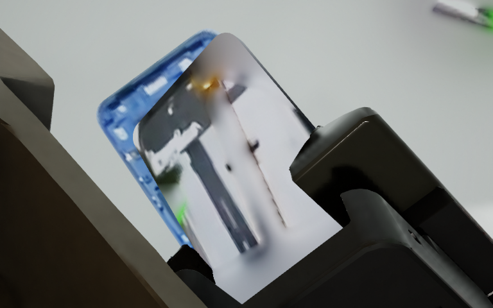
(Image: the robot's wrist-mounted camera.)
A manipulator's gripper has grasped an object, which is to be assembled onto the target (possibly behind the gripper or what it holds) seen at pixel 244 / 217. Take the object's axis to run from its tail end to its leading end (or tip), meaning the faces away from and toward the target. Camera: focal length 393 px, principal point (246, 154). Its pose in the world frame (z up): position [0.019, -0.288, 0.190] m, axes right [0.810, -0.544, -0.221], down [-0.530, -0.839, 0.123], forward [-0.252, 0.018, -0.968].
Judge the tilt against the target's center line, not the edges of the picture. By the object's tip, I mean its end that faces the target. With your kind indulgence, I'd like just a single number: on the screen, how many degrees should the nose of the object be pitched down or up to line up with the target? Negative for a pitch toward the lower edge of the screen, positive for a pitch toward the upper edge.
+9.9°

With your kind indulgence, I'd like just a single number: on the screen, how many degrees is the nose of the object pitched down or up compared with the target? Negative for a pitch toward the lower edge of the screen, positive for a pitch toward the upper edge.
-9.9°

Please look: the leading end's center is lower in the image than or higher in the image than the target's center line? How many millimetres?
10.0 mm higher

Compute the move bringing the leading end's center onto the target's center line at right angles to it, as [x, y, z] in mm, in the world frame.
[-18.3, 0.3, 0.0]

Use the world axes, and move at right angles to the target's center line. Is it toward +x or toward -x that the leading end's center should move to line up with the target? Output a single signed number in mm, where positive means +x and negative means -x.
-18.3

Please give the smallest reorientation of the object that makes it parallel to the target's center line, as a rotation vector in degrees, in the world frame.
[16, 6, 0]

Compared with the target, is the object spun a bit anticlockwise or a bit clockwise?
anticlockwise

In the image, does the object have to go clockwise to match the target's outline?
Yes.

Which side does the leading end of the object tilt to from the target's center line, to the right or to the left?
Right

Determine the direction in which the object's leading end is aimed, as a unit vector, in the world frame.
[0.10, -0.28, -0.96]
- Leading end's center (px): (268, 212)
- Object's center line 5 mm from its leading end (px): (263, 213)
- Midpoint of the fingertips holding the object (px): (256, 202)
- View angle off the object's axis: 23.7°
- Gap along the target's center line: 23.0 mm
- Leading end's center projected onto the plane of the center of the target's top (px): (276, 199)
